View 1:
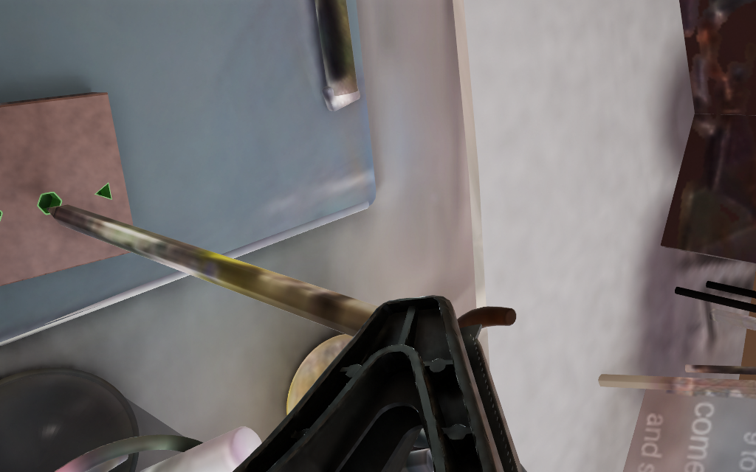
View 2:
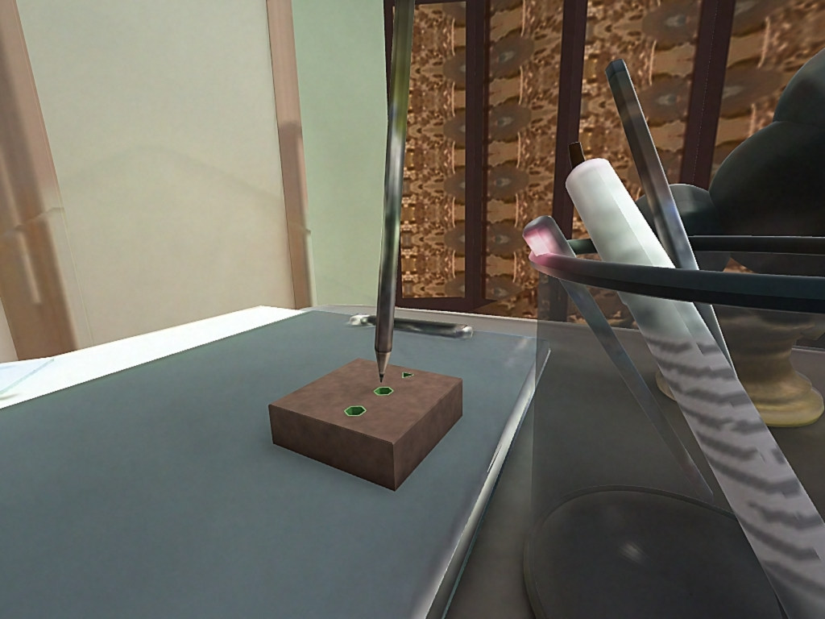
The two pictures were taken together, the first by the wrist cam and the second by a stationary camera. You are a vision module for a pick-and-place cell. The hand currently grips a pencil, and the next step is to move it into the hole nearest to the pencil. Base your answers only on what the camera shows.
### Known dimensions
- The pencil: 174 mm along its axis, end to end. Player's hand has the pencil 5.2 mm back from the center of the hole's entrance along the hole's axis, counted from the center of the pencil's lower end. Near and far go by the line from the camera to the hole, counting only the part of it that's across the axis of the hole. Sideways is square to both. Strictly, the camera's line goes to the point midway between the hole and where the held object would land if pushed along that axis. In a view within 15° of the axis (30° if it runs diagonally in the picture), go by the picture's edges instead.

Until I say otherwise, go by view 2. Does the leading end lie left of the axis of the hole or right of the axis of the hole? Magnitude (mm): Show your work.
Leading end at [381, 382], hole at [383, 391]
Gap along the axis ≈ 5.2 mm
Pushed straight in, it lands at [381, 393]
Its miss has a component of 1.9 px left
Scale that way ≈ 2.32 px/mm
Offset = 1.9 / 2.32 = 0.8 mm
Answer: Left, 0.8 mm
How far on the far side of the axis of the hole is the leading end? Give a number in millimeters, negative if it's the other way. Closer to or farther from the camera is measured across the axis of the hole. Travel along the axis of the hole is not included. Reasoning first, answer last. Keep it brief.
View 2: leading end at [381, 382], hole at [383, 391]
View 1: leading end at [46, 208], hole at [49, 203]
Let g be the gap along the axis, d the offset away from view 2's camera, and s the offset to the right in view 2
s ≈ -0.8 mm
In view 2 it looks 3.7 mm out along the axis: 0.9 g + 0.43 d = 3.7
In view 1 it looks 2.1 mm across the axis (down is positive): -0.97 d + 0.25 s = 2.1
Solving: g = 5.2 mm, d = -2.4 mm
Answer: -2.4
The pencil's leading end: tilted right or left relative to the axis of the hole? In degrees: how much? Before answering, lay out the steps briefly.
Leading end at [381, 382]
50 mm back along its center line: [388, 264]
If it were straight, that would be at [375, 264]
The difference has a component of 13.4 px right
At about 2.5 px/mm, that's 13.4 / 2.5 = 5.4 mm
Its back end leans asin(5.4 / 50) = 6° that way, so its leading end points left
Answer: Left, 6 degrees
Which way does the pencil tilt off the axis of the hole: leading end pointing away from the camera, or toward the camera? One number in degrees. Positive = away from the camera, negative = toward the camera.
-5
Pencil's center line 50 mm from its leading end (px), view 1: [113, 232]
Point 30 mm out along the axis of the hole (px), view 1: [74, 215]
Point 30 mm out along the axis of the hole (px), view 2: [380, 324]
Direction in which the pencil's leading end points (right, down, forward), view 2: [-0.07, 0.99, 0.14]
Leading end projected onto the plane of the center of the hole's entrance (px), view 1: [43, 206]
